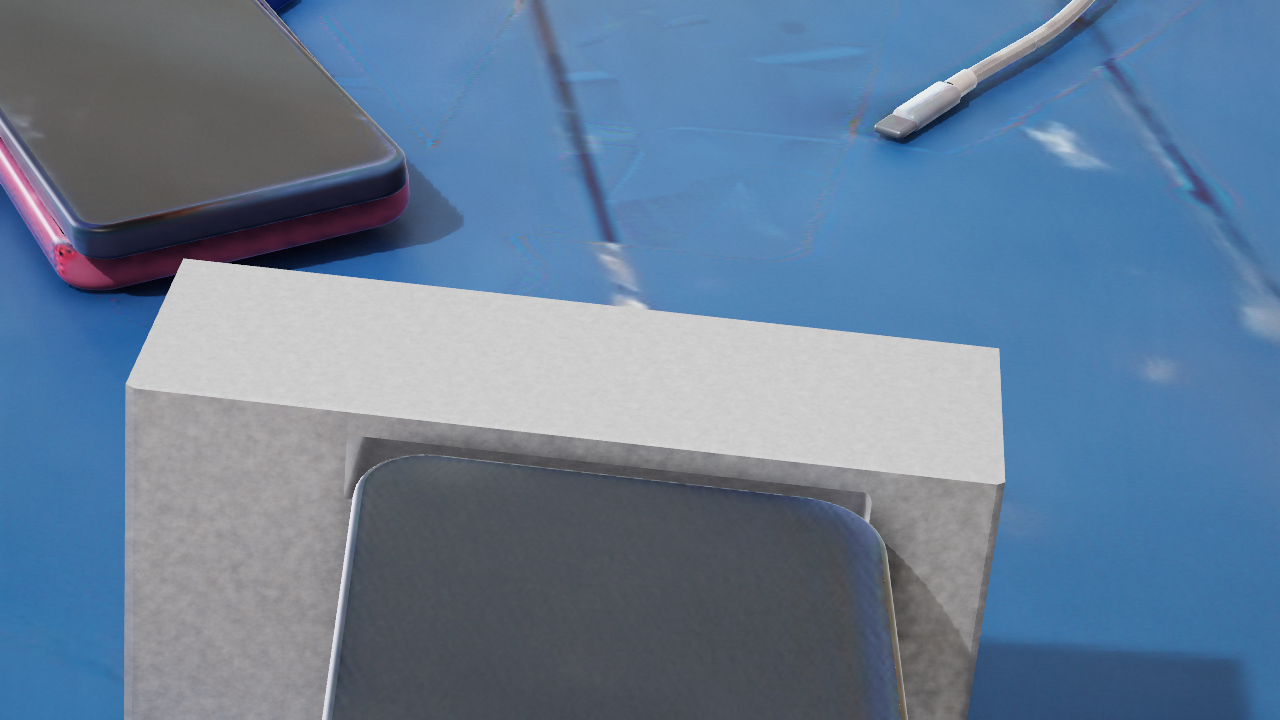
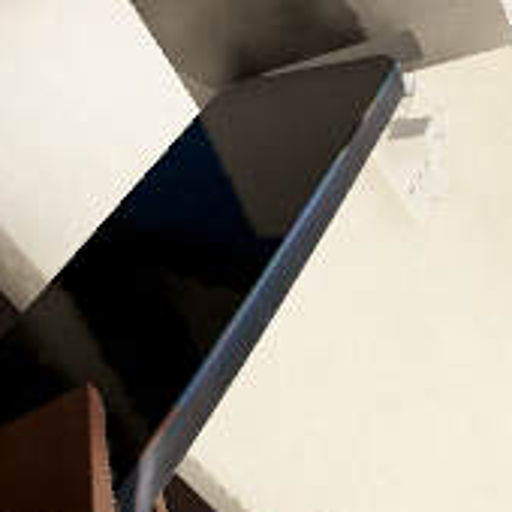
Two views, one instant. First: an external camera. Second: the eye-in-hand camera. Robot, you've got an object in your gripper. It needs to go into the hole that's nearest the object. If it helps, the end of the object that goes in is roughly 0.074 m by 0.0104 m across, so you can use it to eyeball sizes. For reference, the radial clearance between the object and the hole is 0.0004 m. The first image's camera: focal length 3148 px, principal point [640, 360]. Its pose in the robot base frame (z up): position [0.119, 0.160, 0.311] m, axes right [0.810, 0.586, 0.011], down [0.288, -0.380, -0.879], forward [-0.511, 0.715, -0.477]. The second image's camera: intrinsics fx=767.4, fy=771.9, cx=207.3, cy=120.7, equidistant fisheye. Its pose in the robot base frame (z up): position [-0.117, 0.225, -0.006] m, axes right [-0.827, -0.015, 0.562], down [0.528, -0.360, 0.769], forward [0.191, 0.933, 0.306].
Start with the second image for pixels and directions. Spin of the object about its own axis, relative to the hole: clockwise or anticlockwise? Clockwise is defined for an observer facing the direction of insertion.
Clockwise
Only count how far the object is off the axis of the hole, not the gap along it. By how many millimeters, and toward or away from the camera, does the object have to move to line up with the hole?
2 mm toward the camera.
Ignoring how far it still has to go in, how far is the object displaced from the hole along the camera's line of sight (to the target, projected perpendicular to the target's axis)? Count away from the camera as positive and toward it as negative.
+2 mm
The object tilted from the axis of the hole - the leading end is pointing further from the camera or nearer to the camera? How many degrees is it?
3° nearer
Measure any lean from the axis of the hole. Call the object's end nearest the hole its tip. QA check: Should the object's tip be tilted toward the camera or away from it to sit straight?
The tip should be tilted 3° away from the camera.
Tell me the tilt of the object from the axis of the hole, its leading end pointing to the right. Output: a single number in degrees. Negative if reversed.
4
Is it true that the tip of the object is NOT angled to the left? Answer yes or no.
yes
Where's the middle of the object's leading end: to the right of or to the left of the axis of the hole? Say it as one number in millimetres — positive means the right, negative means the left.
0
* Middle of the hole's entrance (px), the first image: [606, 497]
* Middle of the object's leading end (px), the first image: [617, 503]
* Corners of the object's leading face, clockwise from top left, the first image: [400, 446], [843, 497], [830, 557], [392, 508]
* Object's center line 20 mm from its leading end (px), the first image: [617, 584]
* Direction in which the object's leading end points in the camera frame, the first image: [0.00, -0.51, 0.86]
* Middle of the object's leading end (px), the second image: [313, 79]
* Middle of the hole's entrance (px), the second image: [319, 71]
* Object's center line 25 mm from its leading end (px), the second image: [281, 122]
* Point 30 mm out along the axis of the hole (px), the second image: [289, 124]
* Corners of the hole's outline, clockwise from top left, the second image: [226, 84], [411, 28], [425, 57], [241, 109]
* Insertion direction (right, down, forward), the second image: [0.42, -0.58, 0.70]
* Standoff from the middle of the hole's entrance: 3 mm
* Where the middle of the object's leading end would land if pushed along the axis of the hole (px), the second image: [316, 75]
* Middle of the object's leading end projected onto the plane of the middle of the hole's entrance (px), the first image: [619, 493]
